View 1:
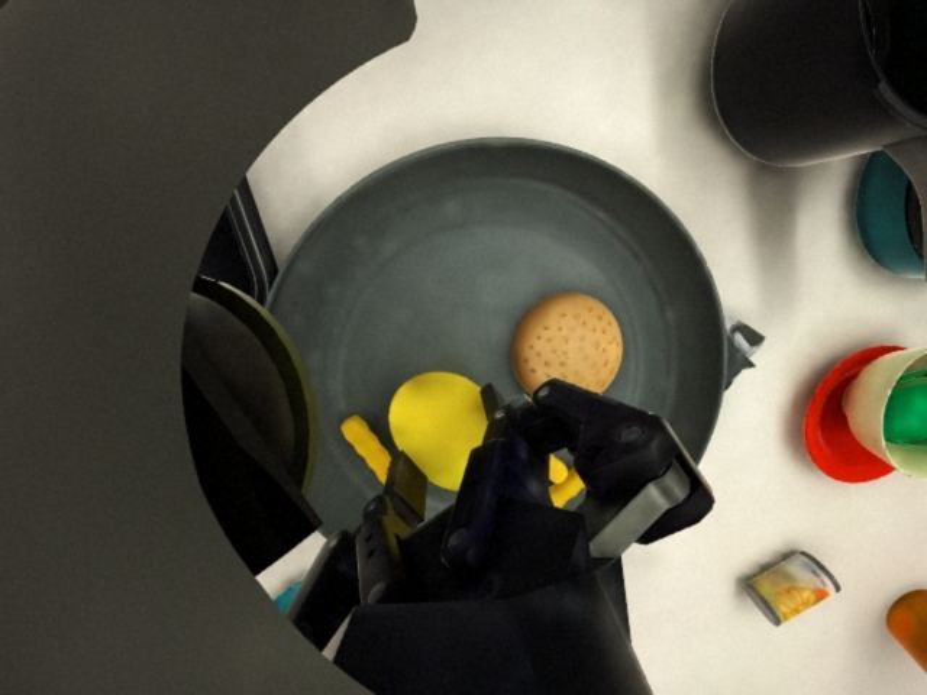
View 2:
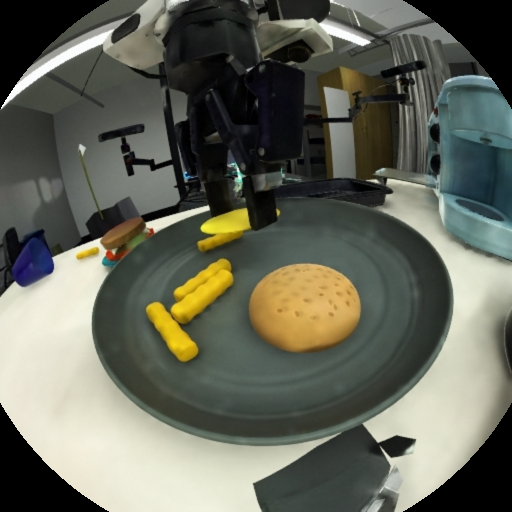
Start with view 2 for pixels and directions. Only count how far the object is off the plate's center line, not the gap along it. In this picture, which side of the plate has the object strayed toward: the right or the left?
It has strayed toward the left.
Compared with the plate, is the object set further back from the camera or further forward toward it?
Further back
